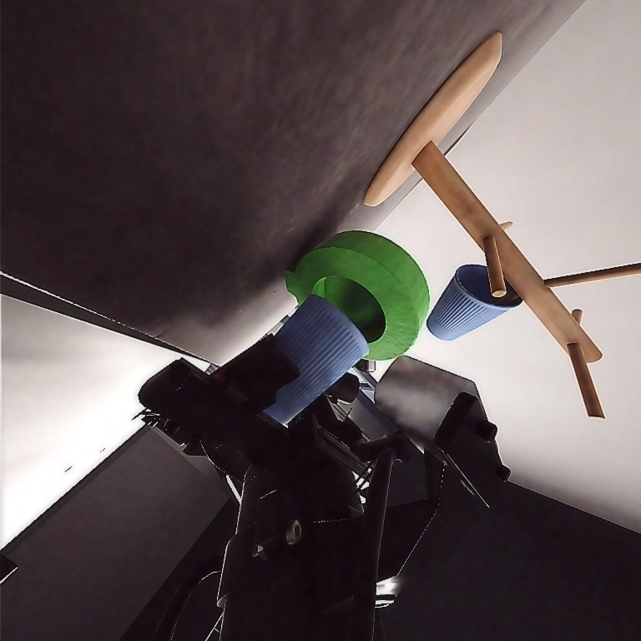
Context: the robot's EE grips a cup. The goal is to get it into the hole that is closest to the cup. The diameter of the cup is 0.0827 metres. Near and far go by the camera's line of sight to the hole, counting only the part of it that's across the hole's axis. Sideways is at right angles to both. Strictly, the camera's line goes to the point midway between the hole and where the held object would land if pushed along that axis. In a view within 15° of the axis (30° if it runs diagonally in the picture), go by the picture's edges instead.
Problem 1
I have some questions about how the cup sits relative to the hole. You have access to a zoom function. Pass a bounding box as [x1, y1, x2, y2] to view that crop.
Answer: [260, 260, 430, 430]
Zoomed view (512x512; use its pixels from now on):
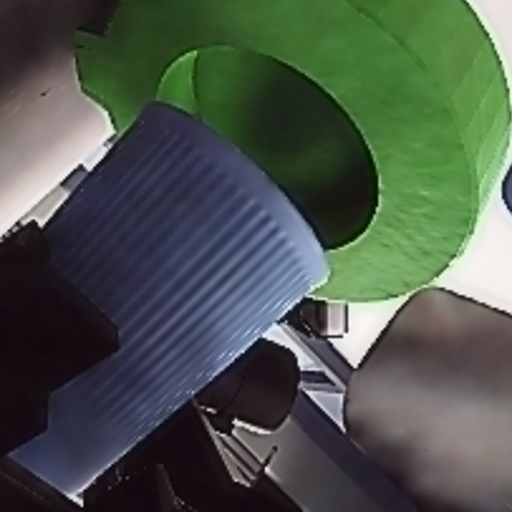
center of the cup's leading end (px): (231, 193)
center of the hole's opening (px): (255, 159)
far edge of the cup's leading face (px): (216, 215)
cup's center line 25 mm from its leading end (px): (179, 246)
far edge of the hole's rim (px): (212, 210)
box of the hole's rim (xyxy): [155, 46, 378, 251]
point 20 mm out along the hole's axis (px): (225, 194)
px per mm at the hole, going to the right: 2.8
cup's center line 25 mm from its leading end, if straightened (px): (188, 244)
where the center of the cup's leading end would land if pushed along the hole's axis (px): (259, 160)
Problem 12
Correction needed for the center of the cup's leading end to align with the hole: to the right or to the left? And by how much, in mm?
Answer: 1.3 mm left
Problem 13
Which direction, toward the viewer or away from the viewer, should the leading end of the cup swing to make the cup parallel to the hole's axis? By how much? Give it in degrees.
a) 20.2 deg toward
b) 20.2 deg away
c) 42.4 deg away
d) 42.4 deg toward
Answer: b
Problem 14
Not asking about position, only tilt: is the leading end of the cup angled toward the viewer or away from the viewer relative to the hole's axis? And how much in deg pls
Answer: 20.2 deg toward
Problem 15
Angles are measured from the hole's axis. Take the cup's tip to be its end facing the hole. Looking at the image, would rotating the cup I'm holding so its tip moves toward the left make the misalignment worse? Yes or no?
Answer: No
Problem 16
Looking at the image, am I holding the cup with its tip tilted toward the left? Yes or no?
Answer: No
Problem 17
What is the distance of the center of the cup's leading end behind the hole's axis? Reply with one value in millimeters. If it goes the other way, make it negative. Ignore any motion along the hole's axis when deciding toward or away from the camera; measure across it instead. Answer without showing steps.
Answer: -0.8
